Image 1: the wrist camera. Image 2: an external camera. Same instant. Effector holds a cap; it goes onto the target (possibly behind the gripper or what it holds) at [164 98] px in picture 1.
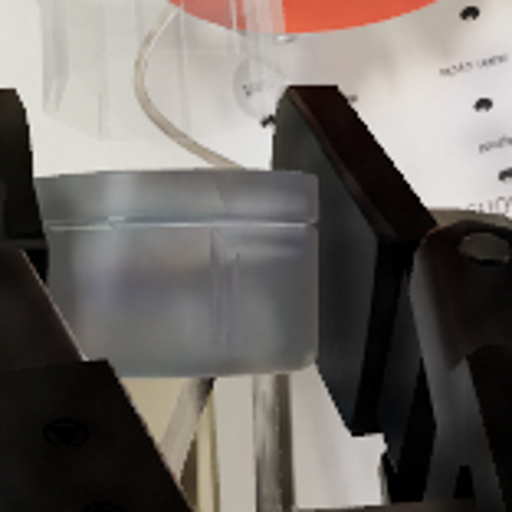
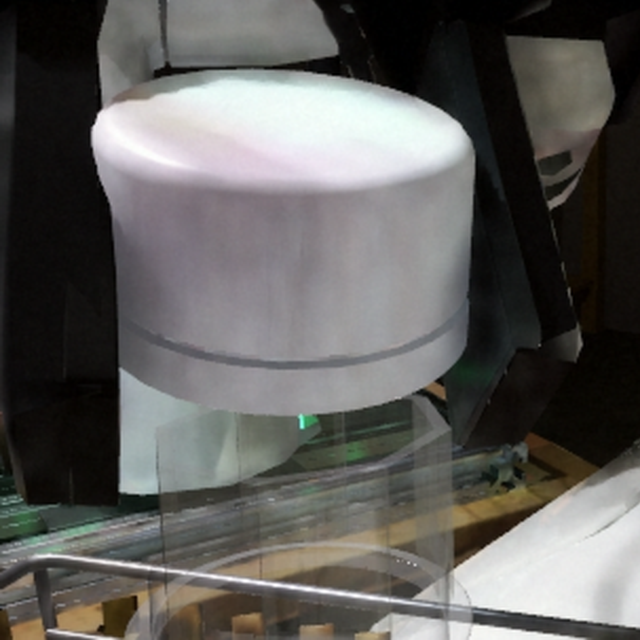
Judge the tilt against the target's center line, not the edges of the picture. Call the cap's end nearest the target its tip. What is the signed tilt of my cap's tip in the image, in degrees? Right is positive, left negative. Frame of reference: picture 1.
2°
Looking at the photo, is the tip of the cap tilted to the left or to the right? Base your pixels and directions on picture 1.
To the right.
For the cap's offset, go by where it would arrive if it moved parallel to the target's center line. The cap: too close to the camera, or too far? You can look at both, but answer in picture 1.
Too close
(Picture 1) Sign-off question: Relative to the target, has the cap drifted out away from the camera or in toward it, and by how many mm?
In toward the camera, 1.5 mm
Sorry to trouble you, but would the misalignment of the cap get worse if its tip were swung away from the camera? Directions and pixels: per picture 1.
No
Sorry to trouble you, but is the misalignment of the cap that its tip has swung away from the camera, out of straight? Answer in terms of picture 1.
No
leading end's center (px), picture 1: [167, 180]
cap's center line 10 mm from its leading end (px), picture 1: [168, 278]
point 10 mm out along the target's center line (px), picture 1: [169, 188]
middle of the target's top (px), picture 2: [303, 428]
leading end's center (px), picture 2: [291, 322]
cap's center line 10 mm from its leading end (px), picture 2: [292, 222]
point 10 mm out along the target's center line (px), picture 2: [298, 322]
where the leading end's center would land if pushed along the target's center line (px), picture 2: [295, 423]
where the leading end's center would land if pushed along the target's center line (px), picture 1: [161, 93]
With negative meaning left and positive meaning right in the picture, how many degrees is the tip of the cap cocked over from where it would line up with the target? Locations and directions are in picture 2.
-3°
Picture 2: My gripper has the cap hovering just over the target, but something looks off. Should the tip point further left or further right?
Further right.
